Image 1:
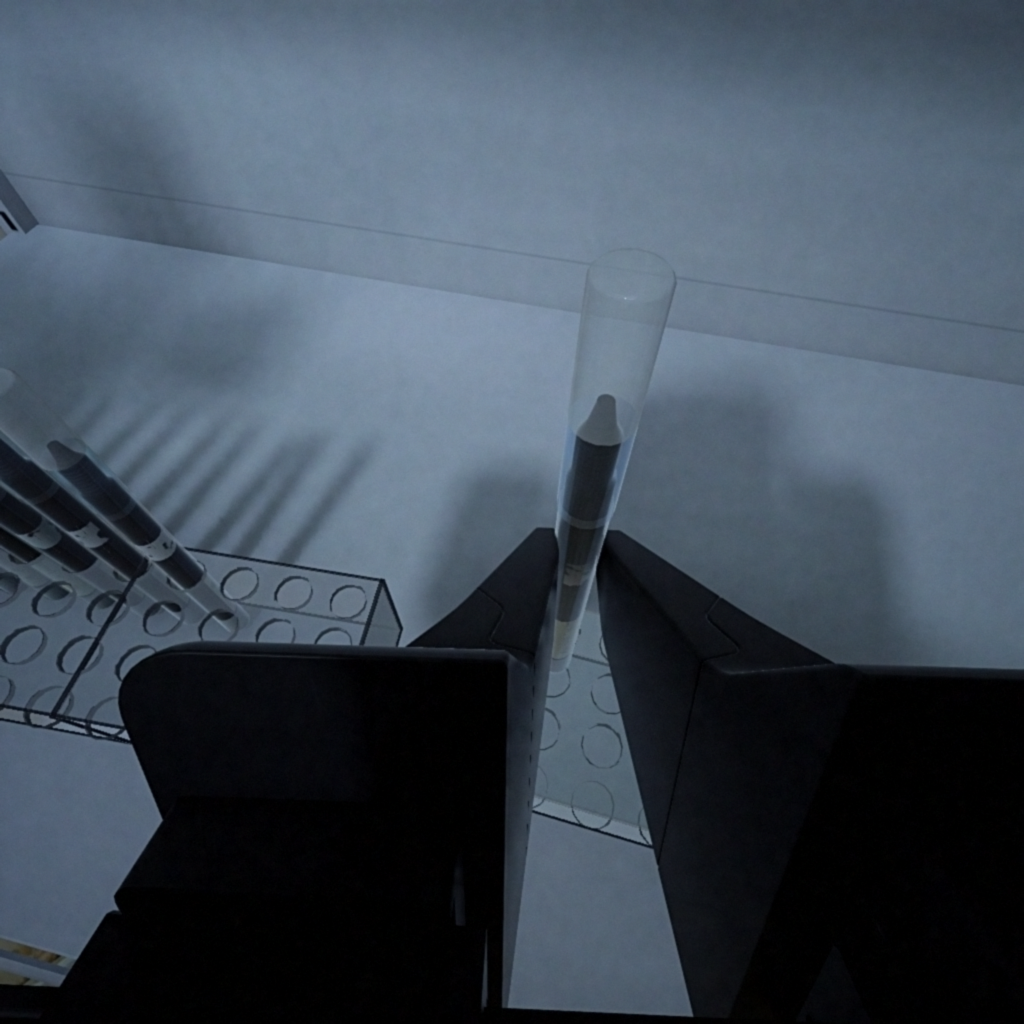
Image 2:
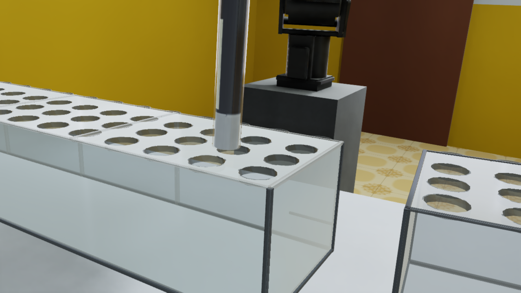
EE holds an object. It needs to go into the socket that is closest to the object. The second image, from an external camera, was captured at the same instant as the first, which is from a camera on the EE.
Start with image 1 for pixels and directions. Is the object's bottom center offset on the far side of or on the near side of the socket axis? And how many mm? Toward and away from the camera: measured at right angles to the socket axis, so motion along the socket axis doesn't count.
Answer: 4.9 mm to the far side
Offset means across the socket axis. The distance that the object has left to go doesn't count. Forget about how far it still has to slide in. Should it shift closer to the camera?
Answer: Yes
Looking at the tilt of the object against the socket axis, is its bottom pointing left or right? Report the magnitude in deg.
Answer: 1° right
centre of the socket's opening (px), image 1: [551, 677]
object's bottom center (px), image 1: [554, 659]
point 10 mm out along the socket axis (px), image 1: [553, 667]
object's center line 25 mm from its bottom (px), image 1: [560, 629]
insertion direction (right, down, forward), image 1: [-0.02, 0.54, 0.84]
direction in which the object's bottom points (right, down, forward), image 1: [0.00, 0.55, 0.84]
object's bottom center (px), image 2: [226, 146]
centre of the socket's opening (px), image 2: [233, 150]
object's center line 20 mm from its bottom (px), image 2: [229, 87]
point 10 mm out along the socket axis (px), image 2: [234, 122]
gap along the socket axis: 2.6 mm
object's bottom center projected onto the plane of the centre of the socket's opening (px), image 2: [225, 153]
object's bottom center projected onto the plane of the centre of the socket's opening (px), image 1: [554, 661]
